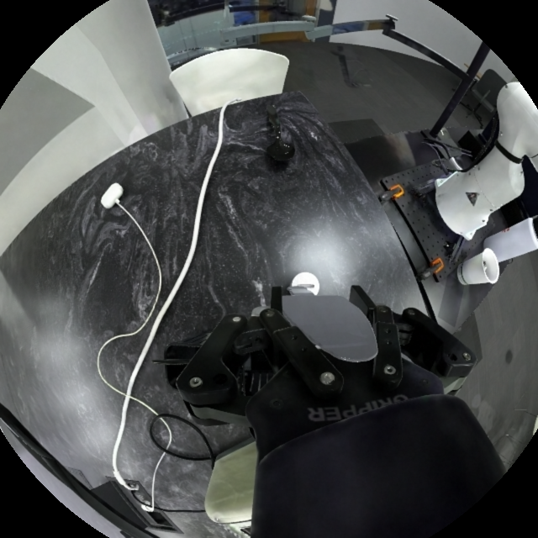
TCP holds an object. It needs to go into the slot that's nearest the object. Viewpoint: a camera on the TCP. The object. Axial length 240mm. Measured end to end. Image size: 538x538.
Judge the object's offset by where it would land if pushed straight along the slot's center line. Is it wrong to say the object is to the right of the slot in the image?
Yes
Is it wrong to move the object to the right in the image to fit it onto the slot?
No
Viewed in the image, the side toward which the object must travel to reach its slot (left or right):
Right
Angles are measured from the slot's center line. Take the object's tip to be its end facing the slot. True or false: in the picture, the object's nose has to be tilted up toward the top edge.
False
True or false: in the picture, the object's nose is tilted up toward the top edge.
True
